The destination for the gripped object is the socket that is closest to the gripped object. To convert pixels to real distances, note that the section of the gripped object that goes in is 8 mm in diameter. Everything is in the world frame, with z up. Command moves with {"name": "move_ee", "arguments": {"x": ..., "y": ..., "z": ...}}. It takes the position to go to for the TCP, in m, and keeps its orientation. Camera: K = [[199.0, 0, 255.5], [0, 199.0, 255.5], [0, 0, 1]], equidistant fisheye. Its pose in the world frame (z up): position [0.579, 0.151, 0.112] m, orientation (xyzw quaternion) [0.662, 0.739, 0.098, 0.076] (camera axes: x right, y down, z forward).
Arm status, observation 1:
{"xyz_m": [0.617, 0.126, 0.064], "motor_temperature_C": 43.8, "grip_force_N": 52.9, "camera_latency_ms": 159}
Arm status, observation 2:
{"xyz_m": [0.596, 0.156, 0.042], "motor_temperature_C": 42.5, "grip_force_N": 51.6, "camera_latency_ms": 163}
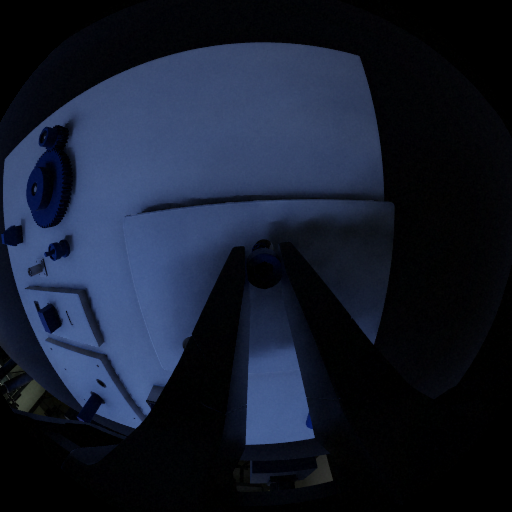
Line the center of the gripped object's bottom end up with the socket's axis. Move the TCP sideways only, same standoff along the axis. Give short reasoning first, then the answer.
Now at [0.596, 0.156, 0.042]
Move by [0.000, 0.002, 0.000]
x: 0.596 + 0.000 = 0.596
y: 0.156 + 0.002 = 0.158
z: 0.042 + 0.000 = 0.042
=> {"name": "move_ee", "arguments": {"x": 0.596, "y": 0.158, "z": 0.042}}

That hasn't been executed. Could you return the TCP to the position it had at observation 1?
{"name": "move_ee", "arguments": {"x": 0.617, "y": 0.126, "z": 0.064}}
